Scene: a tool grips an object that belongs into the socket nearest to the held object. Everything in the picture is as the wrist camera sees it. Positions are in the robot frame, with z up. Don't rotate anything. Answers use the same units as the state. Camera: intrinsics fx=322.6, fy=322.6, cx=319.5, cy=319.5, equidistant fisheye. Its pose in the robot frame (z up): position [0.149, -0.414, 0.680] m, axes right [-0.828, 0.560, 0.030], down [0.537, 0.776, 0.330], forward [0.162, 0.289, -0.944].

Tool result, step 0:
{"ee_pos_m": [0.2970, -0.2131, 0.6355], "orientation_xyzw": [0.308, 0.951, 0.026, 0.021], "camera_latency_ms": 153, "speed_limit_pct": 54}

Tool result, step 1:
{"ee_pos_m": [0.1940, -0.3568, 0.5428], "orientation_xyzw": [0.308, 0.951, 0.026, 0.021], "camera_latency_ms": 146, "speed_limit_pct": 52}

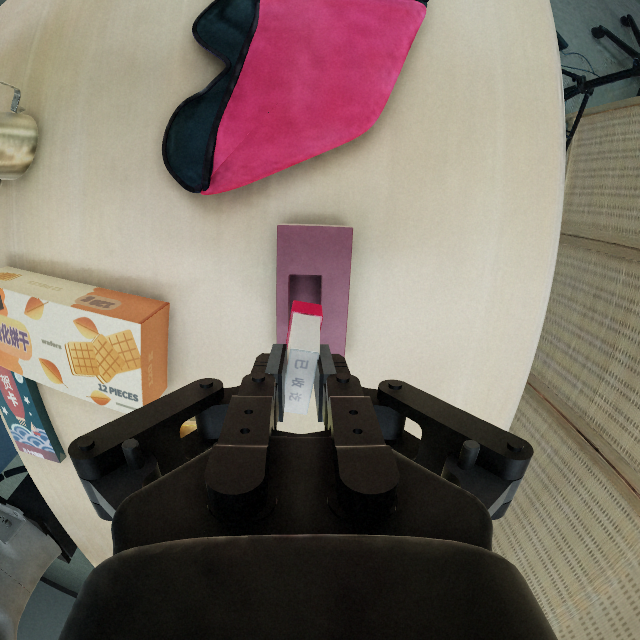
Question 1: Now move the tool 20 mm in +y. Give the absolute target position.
[0.1940, -0.3368, 0.5428]
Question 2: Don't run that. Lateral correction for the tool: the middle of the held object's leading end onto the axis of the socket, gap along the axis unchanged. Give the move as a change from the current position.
[-0.0048, -0.0054, 0.0000]
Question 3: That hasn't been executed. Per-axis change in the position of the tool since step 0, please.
[-0.1030, -0.1437, -0.0927]
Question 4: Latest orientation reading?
[0.308, 0.951, 0.026, 0.021]
